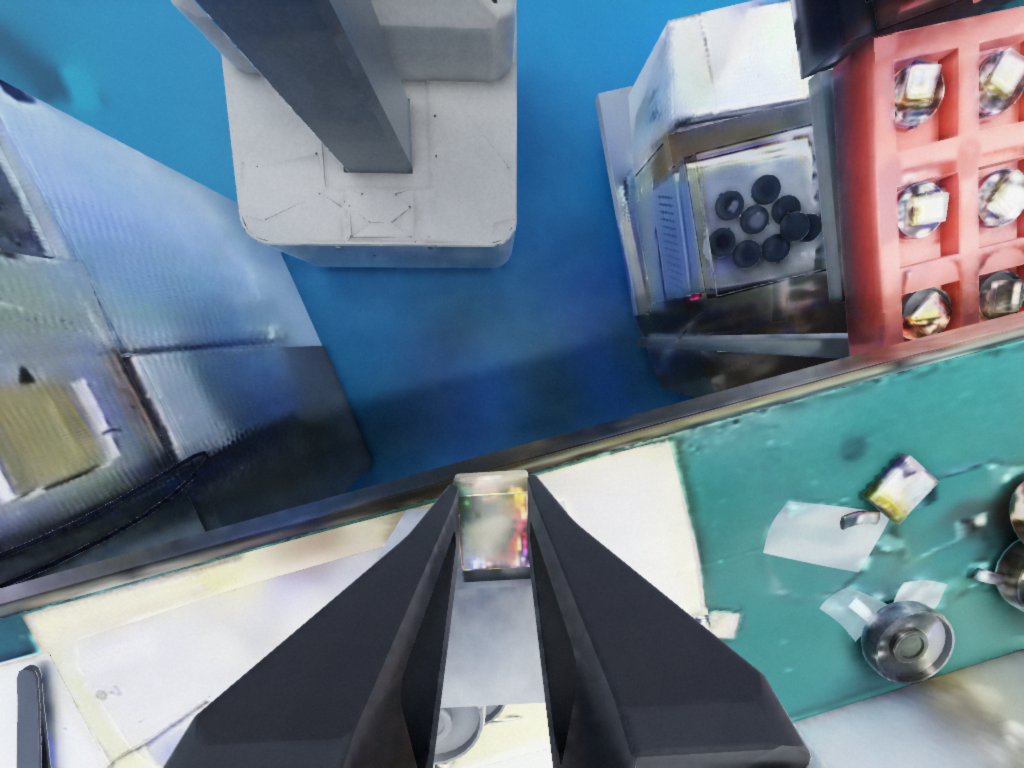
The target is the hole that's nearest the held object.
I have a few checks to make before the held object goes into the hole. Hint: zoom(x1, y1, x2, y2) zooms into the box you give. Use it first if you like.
zoom(420, 450, 610, 640)
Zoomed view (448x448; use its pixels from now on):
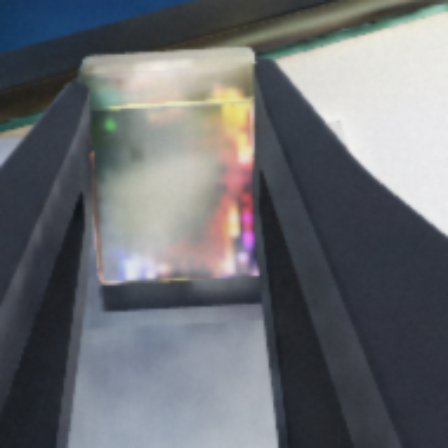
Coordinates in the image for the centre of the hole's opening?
x=185, y=292
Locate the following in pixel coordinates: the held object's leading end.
x=182, y=272
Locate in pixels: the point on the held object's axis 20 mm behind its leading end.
x=173, y=144
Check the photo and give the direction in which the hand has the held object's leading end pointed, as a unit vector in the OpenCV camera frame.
[0.06, 0.99, 0.16]
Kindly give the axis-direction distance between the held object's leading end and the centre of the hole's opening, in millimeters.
2
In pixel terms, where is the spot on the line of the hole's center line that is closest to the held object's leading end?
x=184, y=280
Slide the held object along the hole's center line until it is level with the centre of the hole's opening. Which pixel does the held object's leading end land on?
x=183, y=284
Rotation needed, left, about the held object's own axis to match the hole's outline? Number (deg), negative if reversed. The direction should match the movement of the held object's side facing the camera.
1
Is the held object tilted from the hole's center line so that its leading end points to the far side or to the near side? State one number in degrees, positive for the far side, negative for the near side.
1
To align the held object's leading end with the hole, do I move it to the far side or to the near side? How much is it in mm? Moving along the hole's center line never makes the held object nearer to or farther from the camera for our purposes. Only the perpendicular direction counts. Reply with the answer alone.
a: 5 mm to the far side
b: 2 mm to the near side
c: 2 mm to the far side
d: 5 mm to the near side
b
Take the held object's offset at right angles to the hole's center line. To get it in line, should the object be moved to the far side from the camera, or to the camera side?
To the camera side, 2 mm.
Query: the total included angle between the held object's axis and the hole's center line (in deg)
1
